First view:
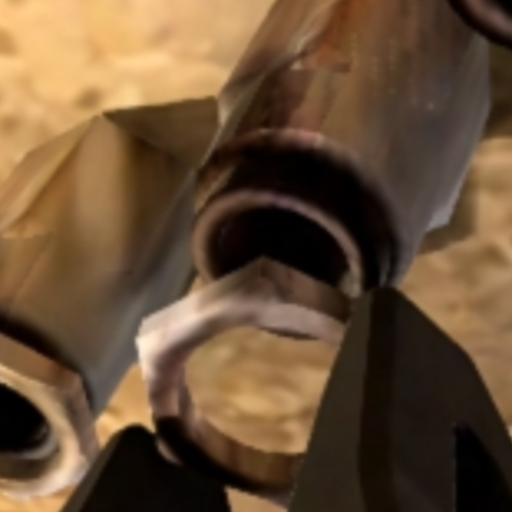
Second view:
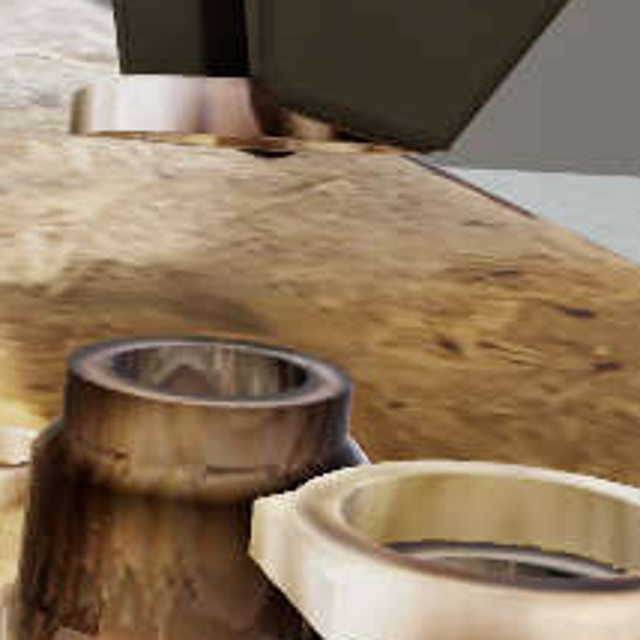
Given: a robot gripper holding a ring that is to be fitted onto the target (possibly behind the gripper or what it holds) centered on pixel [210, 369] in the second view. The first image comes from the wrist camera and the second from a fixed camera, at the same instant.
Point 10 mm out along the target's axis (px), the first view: (255,324)
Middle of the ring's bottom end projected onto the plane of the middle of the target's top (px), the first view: (327,275)
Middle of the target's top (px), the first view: (284,263)
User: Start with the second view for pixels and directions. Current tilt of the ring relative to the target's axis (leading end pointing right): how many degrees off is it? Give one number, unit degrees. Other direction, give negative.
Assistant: 2
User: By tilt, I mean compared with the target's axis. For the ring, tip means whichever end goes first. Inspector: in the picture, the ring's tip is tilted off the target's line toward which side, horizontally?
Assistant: Right
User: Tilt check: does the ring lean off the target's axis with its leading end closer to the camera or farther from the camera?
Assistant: Closer
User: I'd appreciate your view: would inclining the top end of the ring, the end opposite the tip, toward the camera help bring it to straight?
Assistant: Yes
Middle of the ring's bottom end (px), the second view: (257,143)
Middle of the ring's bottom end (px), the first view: (280,380)
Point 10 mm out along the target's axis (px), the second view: (221,237)
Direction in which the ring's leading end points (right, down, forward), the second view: [-0.05, 1.00, -0.04]
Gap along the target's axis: 16.5 mm
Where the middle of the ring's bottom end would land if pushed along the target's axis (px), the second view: (238,358)
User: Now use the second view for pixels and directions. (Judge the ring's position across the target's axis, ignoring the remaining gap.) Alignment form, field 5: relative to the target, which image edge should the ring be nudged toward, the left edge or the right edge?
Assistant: Left edge
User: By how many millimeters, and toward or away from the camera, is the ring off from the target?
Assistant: 4.3 mm away from the camera.
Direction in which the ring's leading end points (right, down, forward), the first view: [0.11, -0.67, 0.74]
